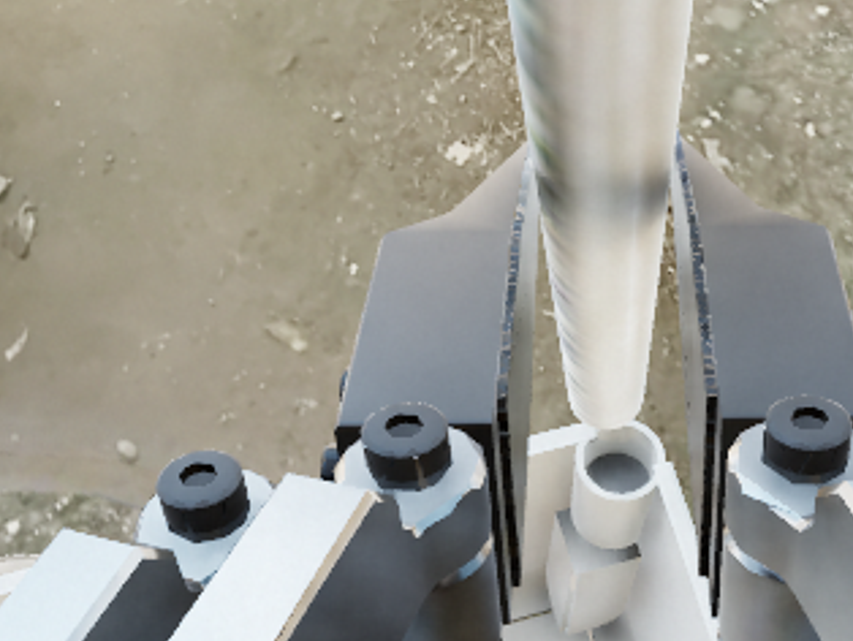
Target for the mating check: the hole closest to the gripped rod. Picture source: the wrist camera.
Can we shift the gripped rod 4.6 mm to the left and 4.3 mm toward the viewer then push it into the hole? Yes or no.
No. That move goes the wrong way. Tilt the gripped rod's upper end 14 deg away from the viewer, pivoting on its bottom. Move the gripped rod 4.6 mm to the right and 4.3 mm toward the viewer. Then push it straight in.
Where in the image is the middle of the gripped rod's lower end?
(606, 393)
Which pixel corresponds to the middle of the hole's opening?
(620, 458)
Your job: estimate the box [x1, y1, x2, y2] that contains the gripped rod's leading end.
[568, 357, 643, 430]
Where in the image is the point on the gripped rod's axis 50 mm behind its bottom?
(605, 331)
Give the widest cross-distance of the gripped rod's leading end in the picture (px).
75 px
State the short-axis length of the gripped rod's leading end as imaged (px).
73 px
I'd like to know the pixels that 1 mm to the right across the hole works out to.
4.9
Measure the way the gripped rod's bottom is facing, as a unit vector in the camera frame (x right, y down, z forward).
[-0.01, 0.14, 0.99]
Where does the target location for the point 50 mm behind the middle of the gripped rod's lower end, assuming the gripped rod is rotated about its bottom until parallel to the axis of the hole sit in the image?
(622, 259)
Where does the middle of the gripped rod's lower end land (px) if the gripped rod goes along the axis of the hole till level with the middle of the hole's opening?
(600, 436)
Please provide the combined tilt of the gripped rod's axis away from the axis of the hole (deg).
14 deg
